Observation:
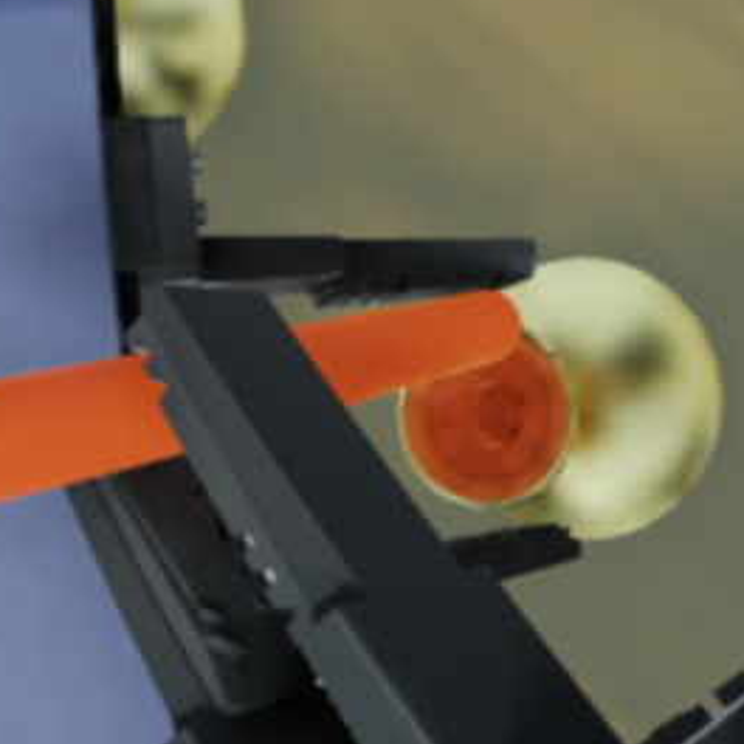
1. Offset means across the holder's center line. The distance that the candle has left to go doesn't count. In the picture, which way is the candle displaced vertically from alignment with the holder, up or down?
Up
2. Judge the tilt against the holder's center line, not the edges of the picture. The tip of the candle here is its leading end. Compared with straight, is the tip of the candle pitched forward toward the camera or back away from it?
The tip is pitched forward toward the camera.
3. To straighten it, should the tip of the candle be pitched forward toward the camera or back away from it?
The tip should be pitched back away from the camera.
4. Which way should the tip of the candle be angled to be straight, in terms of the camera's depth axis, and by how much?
Away from the camera, 7°
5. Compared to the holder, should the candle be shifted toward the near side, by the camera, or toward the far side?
Toward the far side, 11 mm.
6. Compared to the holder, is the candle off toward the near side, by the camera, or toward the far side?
Toward the near side, 11 mm.
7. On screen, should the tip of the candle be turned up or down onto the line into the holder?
down
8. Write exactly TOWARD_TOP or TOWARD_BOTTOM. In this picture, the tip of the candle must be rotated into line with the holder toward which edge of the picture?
TOWARD_BOTTOM
